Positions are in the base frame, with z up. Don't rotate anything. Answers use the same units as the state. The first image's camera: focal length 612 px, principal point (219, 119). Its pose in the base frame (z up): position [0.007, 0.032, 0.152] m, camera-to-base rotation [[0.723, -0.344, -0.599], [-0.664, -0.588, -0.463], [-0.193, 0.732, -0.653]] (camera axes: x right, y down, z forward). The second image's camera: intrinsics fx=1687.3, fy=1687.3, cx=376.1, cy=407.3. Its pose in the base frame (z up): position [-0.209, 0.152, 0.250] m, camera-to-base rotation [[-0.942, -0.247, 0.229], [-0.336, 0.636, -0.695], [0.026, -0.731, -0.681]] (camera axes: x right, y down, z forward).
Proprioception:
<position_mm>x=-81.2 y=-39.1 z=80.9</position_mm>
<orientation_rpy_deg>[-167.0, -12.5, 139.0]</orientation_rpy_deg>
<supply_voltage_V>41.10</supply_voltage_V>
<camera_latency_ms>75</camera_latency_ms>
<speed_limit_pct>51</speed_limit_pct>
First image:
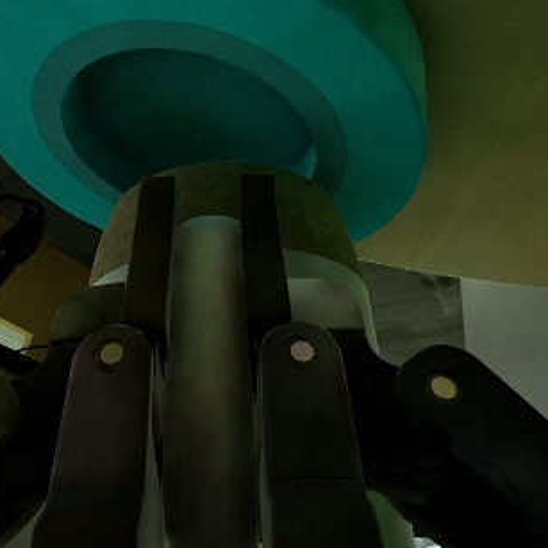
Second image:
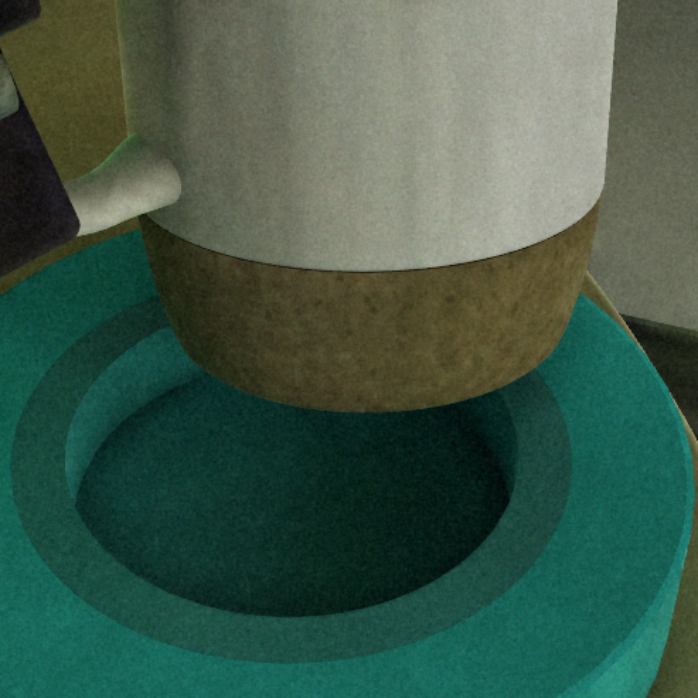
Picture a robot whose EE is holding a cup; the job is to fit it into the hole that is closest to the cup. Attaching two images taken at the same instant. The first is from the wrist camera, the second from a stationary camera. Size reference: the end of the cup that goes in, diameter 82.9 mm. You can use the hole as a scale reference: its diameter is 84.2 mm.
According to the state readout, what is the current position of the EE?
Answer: x=-81.2 y=-39.1 z=80.9
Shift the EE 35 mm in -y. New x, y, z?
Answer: x=-81.2 y=-74.1 z=80.9
